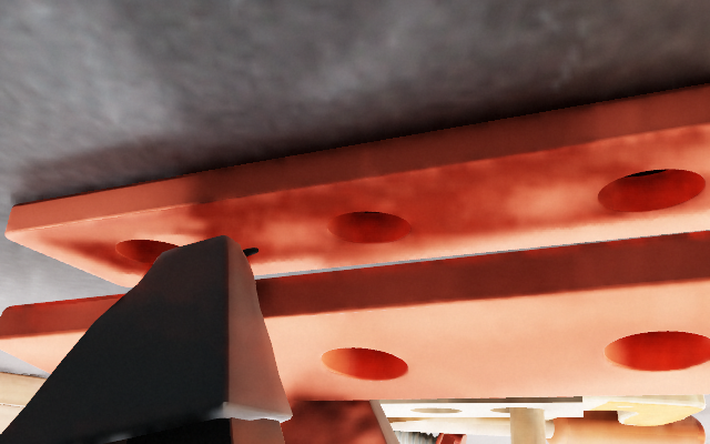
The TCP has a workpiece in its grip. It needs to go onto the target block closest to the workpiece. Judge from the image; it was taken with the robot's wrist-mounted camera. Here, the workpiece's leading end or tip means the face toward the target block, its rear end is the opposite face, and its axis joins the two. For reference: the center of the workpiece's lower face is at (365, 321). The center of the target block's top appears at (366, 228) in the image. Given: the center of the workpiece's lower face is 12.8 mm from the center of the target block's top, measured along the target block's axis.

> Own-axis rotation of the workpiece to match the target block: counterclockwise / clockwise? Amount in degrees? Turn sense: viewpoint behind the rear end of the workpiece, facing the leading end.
Clockwise, 1°
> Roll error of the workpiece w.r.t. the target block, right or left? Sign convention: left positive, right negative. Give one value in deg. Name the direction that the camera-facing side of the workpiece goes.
1
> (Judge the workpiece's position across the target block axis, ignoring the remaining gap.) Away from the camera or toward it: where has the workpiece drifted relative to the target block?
Away from it
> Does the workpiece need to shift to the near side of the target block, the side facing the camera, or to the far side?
near
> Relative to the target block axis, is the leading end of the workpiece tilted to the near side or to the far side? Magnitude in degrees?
Far side, 10°
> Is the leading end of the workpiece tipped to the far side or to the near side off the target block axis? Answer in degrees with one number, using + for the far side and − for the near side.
10
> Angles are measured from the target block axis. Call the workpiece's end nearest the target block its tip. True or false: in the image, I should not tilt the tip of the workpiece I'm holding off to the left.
False
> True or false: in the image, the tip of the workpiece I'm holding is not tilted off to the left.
True
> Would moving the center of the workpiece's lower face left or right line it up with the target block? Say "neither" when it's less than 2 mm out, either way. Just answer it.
neither
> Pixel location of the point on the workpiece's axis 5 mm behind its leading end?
(362, 356)
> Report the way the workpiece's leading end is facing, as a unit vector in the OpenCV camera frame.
[0.11, -0.83, 0.54]
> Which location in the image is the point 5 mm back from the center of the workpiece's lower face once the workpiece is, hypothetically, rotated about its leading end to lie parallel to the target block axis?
(364, 358)
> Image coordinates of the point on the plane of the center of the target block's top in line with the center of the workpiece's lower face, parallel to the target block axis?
(367, 233)
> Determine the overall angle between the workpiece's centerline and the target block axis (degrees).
11°
